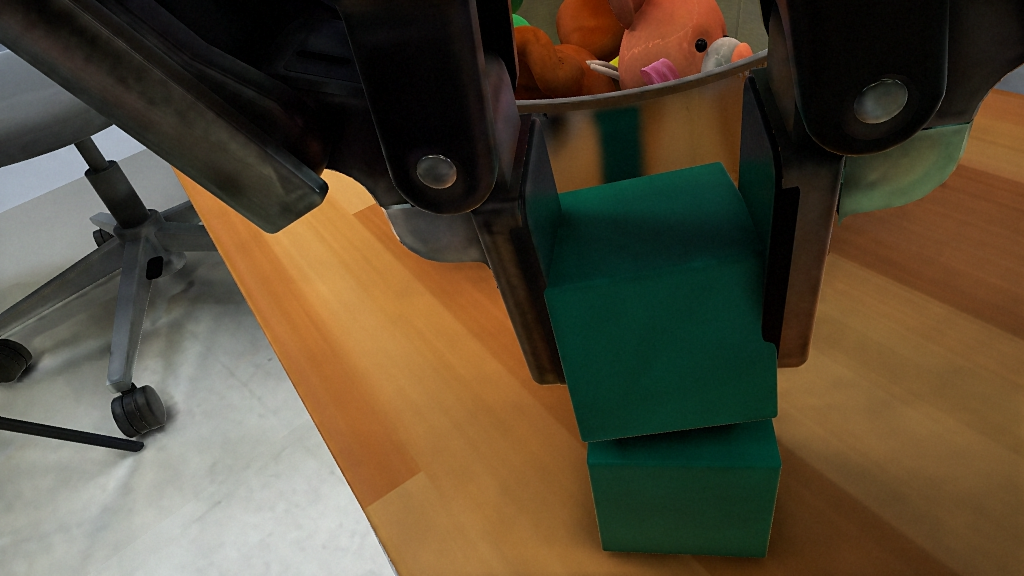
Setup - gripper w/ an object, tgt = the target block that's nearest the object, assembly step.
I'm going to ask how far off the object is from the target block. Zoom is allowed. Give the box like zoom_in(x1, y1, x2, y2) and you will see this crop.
zoom_in(540, 166, 950, 576)
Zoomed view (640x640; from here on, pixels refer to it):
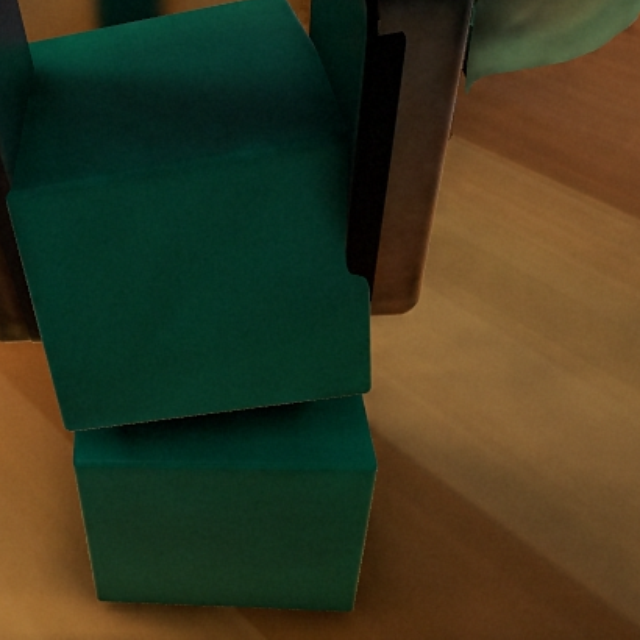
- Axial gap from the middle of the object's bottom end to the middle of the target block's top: 3.9 mm
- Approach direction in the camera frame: [0.18, 0.75, 0.63]
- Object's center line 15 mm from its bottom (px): (176, 204)

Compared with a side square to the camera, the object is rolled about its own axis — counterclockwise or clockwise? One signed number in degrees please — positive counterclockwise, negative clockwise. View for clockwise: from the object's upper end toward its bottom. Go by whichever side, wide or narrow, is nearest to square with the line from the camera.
+3
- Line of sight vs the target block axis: 40°

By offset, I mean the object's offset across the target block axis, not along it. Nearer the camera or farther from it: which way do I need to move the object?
Nearer the camera.

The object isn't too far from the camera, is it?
Yes, it is.
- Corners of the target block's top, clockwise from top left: (83, 259), (334, 253), (379, 470), (70, 463)

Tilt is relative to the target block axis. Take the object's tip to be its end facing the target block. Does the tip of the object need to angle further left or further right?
Further left
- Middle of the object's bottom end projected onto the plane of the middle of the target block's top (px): (193, 339)
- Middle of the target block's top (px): (211, 351)
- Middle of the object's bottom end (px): (192, 316)

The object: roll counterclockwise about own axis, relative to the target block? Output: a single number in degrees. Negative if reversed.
+7

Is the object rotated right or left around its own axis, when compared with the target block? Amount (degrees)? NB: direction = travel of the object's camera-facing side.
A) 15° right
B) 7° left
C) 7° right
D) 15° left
C
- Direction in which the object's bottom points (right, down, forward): [0.24, 0.82, 0.52]

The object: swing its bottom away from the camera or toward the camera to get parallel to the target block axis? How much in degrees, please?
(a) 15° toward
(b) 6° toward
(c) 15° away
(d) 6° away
d

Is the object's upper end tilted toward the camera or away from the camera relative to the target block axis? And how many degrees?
Away, 6°
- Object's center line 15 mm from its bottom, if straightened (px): (188, 214)

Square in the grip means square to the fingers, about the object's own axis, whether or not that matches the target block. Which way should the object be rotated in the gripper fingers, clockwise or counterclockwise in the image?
Clockwise
